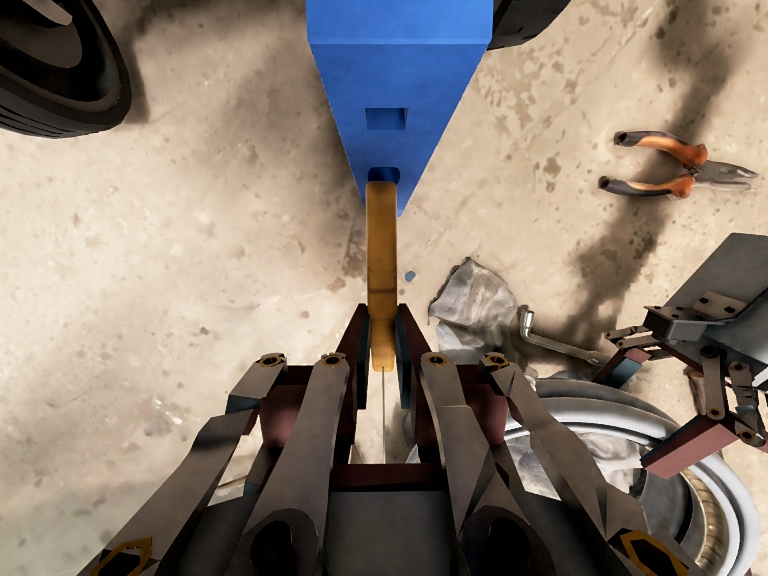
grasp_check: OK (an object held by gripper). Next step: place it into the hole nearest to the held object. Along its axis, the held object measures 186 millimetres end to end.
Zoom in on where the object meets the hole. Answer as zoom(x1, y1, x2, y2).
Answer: zoom(240, 140, 550, 450)
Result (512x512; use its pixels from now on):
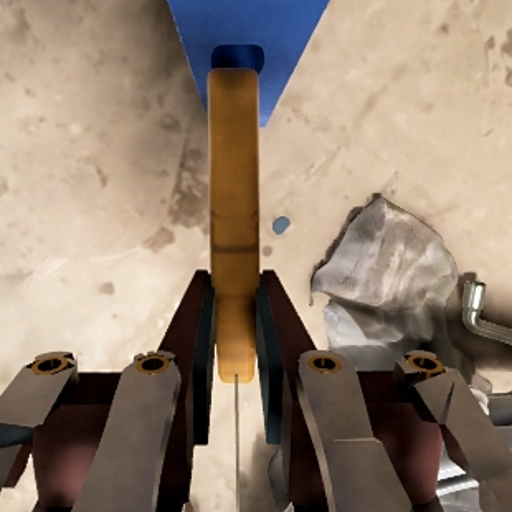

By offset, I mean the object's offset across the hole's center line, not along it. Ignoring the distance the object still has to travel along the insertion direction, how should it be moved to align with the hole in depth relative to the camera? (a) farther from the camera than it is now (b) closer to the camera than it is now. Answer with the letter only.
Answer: a

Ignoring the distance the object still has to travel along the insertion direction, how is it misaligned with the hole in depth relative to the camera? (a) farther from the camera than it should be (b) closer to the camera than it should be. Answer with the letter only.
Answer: b

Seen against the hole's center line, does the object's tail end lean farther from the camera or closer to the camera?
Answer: closer

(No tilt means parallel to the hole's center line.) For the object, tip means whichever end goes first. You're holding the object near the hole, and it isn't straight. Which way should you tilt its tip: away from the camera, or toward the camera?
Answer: toward
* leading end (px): (232, 74)
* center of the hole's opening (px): (237, 64)
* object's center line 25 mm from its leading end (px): (233, 149)
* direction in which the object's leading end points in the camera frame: [-0.01, -1.00, -0.03]
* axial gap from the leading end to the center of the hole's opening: 4.2 mm
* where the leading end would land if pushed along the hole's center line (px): (232, 61)
